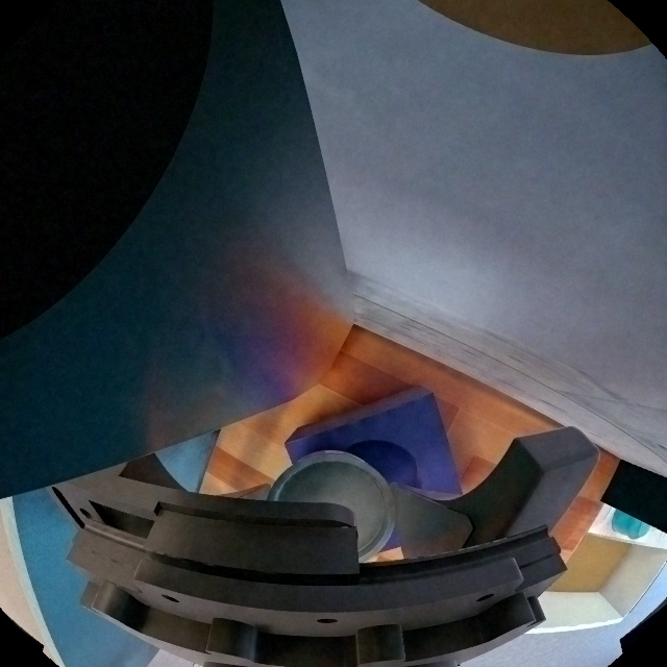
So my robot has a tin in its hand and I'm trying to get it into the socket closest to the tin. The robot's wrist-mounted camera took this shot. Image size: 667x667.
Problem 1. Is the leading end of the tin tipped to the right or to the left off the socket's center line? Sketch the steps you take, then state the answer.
Leading end at (330, 499)
10 mm back along its center line: (330, 503)
If it were straight, that would be at (329, 507)
The difference has a component of 1.6 px to the right
At about 1.76 px/mm, that's 1.6 / 1.76 = 0.9 mm
Its tail end leans asin(0.9 / 10) = 5° that way, so its leading end points to the left
=> left
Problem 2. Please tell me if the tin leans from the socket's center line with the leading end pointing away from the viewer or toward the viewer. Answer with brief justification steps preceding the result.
If it were straight, the tin would be seen about 29° from end-on
It's seen about 16° from end-on
Its tail end leans 29 - 16 = 13° toward the viewer, so its leading end points away from the viewer
=> away
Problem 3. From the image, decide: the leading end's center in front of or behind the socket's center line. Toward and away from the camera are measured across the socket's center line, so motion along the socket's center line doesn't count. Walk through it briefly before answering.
Leading end at (330, 499), socket at (373, 485)
Gap along the axis ≈ 12.9 mm
Pushed straight in, it lands at (332, 489)
Its miss has a component of 6.0 px away from the viewer
Scale that way ≈ 1.35 px/mm
Offset = 6.0 / 1.35 = 4.4 mm
=> behind
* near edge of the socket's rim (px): (376, 440)
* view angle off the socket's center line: 26°
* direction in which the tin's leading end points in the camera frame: [-0.01, 0.27, 0.96]
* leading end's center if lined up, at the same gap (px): (373, 495)
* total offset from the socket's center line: 25.7 mm
